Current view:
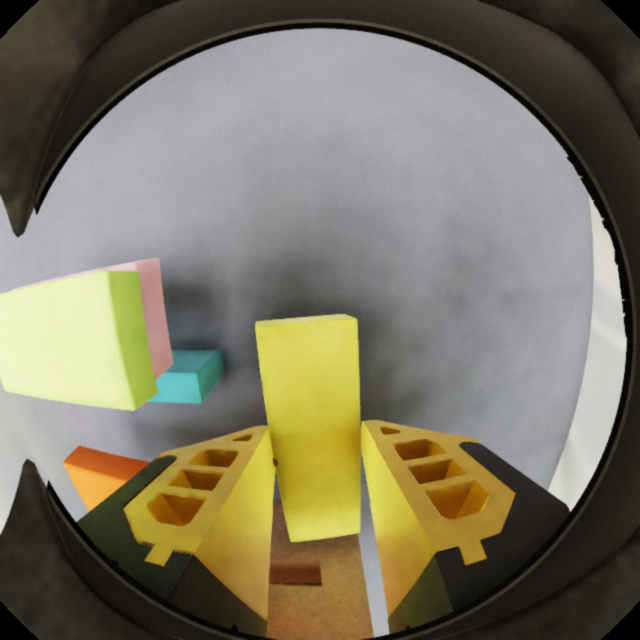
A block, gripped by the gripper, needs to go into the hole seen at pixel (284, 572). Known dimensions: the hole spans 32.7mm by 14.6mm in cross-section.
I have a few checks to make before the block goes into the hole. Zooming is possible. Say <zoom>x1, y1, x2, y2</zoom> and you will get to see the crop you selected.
<zoom>90, 260, 470, 640</zoom>
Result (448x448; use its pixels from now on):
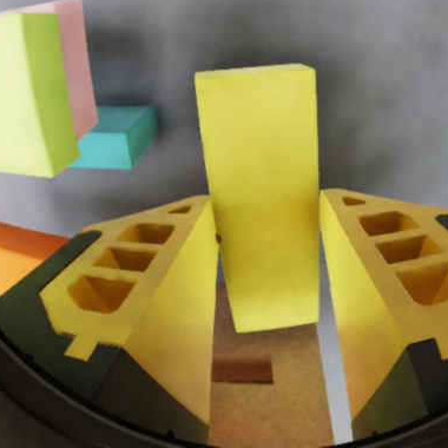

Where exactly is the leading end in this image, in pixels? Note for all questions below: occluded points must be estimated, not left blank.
(274, 319)

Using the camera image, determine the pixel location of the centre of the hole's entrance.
(229, 368)

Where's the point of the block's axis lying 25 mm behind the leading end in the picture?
(270, 273)

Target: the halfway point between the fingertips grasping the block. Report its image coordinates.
(266, 207)

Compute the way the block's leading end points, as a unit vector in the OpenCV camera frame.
[0.07, 0.98, 0.16]

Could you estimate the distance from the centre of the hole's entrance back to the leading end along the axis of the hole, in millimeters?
16

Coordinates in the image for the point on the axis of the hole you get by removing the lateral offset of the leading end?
(223, 348)

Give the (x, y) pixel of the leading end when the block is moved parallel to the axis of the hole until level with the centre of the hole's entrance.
(276, 341)

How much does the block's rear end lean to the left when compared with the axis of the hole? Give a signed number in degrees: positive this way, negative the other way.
+0.5

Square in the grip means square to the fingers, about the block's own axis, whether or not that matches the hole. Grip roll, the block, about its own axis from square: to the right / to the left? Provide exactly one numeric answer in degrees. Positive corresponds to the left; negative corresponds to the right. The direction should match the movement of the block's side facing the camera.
-9.3

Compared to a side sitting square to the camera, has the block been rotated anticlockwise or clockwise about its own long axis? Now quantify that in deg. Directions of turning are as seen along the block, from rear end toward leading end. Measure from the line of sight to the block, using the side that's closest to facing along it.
6.3° anticlockwise

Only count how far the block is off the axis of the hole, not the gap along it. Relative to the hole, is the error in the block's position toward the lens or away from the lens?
Away from the lens

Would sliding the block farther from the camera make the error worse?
Yes

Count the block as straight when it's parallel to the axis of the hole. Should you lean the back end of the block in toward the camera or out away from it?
toward

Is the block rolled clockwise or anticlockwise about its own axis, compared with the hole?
Anticlockwise

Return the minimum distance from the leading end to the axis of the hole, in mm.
22
